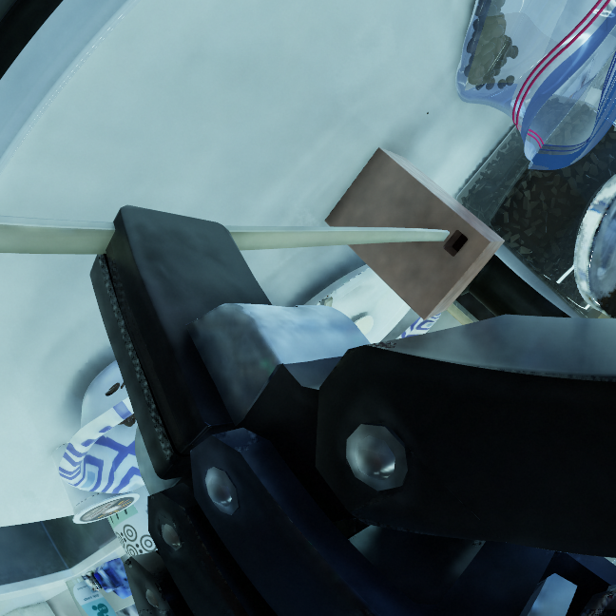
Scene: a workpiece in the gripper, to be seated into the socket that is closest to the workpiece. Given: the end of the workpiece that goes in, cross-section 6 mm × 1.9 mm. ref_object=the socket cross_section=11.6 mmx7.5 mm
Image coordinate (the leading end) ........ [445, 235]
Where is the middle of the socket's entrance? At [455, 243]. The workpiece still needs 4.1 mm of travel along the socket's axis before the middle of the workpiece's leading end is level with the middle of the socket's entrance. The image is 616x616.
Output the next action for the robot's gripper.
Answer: Turn the workpiece 2° clockwise, as seen from its tail end. Shift the workpiece 3.8 mm down in the image and 3.6 mm toward the camera. Then guide it straight in.
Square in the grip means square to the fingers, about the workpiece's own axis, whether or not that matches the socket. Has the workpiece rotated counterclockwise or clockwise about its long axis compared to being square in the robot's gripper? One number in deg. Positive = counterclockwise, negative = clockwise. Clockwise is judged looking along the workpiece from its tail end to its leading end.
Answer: +3
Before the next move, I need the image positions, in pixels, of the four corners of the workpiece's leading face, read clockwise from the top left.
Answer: [447, 230], [450, 232], [443, 241], [440, 238]
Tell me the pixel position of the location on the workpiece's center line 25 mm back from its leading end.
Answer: [427, 237]
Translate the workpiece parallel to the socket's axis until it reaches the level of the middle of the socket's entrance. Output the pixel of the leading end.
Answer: [448, 235]
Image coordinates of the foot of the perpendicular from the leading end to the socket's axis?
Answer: [452, 243]
